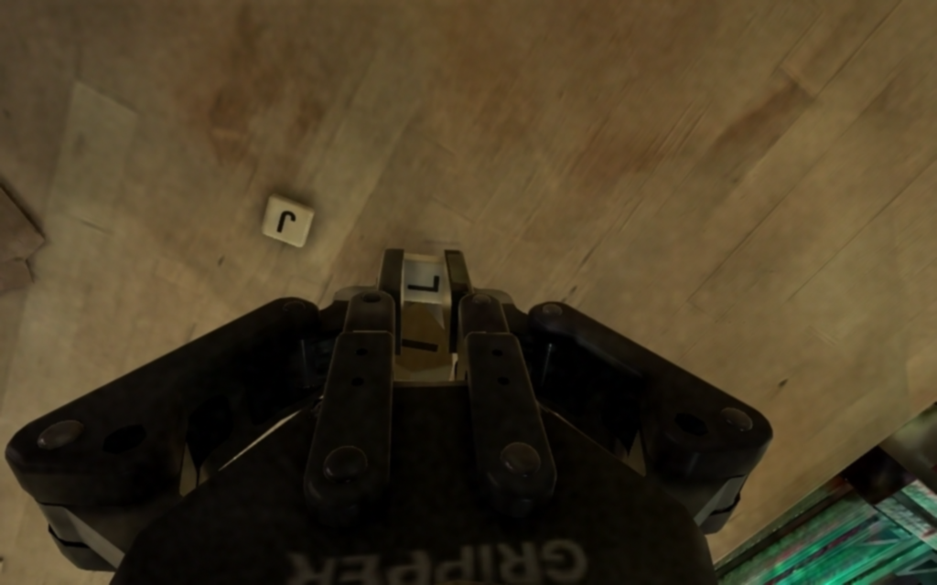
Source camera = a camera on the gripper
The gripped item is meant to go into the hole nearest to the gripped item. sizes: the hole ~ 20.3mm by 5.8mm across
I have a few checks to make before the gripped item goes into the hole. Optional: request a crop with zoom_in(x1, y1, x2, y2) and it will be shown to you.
zoom_in(320, 250, 480, 410)
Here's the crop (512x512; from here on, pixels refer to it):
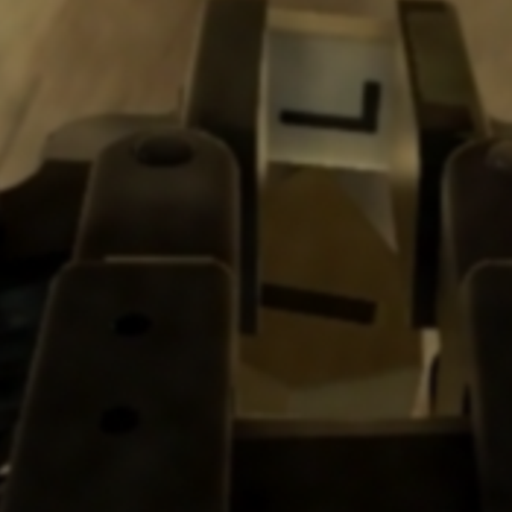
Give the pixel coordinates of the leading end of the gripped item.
(331,158)
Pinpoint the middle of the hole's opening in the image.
(301,301)
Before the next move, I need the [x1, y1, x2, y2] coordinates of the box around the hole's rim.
[221, 276, 377, 326]
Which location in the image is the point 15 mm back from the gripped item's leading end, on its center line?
(335,53)
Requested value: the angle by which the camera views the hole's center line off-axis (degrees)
57°
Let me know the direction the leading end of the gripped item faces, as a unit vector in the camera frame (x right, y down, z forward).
[-0.09, 0.80, 0.59]
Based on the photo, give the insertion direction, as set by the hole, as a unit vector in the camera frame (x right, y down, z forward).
[-0.23, 0.88, 0.42]
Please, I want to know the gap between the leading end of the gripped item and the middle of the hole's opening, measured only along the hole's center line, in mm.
24.0 mm
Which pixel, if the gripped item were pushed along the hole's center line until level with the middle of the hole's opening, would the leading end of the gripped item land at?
(297,321)
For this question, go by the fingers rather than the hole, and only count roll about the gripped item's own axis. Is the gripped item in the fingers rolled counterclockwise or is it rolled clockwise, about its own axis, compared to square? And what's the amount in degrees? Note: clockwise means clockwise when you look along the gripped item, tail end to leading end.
Clockwise, 7°
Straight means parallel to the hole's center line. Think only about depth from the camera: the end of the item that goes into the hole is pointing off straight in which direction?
Away from the camera
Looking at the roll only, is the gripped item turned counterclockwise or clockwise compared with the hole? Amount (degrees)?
Clockwise, 3°
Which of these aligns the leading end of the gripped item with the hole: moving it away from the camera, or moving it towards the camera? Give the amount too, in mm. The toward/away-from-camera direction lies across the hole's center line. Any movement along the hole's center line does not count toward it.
Away, 4.8 mm
